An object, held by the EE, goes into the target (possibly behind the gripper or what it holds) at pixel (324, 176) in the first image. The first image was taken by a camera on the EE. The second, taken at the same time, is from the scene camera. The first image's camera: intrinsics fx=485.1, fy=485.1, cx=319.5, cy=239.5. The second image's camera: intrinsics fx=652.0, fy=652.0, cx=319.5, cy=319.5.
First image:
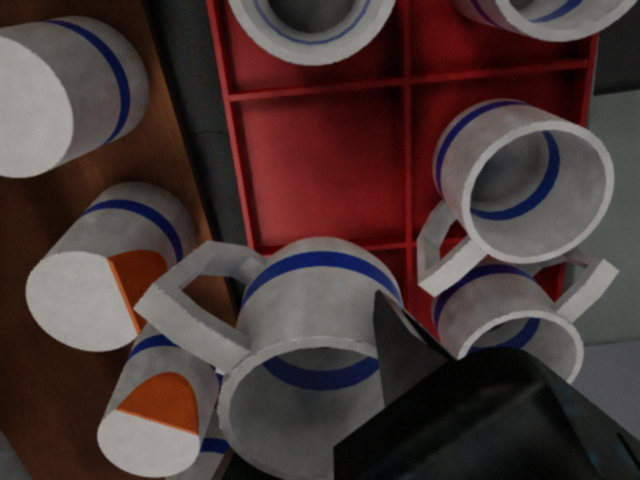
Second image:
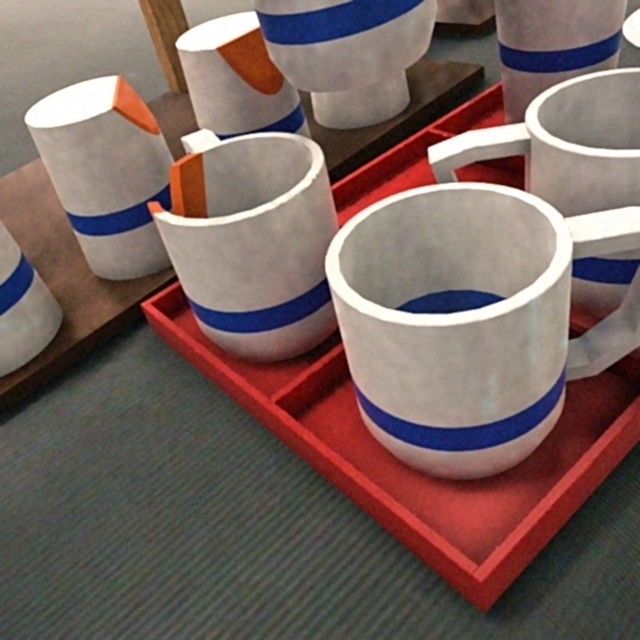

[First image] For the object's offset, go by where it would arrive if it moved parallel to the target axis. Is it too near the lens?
No
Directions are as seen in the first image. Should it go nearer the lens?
Yes
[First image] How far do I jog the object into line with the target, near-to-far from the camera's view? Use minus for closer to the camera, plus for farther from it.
-25.3 mm
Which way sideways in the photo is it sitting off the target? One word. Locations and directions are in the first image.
left
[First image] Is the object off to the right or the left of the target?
It's off to the left.
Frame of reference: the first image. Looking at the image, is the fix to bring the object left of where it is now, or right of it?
The fix is to bring it right.
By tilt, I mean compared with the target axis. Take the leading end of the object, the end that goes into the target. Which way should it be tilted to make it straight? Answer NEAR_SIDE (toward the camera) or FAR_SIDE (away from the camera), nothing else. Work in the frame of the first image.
FAR_SIDE
